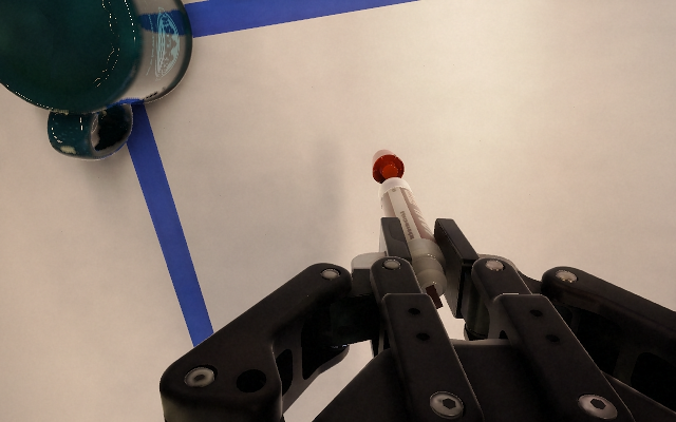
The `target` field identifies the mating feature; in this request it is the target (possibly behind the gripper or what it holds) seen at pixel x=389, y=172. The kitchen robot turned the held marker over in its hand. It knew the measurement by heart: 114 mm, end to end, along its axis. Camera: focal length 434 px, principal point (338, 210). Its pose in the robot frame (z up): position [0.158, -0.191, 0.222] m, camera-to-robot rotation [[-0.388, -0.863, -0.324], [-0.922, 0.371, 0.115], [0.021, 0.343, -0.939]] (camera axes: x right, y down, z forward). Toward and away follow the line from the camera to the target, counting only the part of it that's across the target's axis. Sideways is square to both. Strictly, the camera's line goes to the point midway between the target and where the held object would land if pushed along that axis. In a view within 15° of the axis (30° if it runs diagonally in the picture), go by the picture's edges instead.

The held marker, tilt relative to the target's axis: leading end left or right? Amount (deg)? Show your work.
Leading end at (394, 192)
50 mm back along its center line: (407, 227)
If it were straight, that would be at (410, 226)
The difference has a component of 2.9 px left
At about 2.27 px/mm, that's 2.9 / 2.27 = 1.3 mm
Its rear end leans asin(1.3 / 50) = 1° that way, so its leading end points right
Answer: Right, 1°
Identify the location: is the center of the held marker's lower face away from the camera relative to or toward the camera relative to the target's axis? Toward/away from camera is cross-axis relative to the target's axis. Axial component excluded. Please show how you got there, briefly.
Leading end at (394, 192), target at (389, 172)
Gap along the axis ≈ 8.3 mm
Pushed straight on, it lands at (392, 188)
Its miss has a component of 15.1 px away from the camera
Scale that way ≈ 1.68 px/mm
Offset = 15.1 / 1.68 = 9.0 mm
Answer: Away
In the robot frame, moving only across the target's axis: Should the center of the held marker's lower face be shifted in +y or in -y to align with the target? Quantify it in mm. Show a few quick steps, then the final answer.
Move right ≈ 2.6 mm, along [0.08, -1.00, 0.00]
Move away from the camera ≈ -9.0 mm, along [-1.00, -0.08, 0.00]
y: 2.6 × -1.0 + -9.0 × -0.08 = -1.9 mm
Answer: -y, 1.9 mm
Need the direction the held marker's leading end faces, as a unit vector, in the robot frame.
[0.00, -0.03, -1.00]
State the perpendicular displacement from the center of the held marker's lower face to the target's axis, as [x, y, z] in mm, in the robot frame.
[9.2, -1.9, 0.0]
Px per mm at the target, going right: 1.8
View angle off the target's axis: 17°
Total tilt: 1°
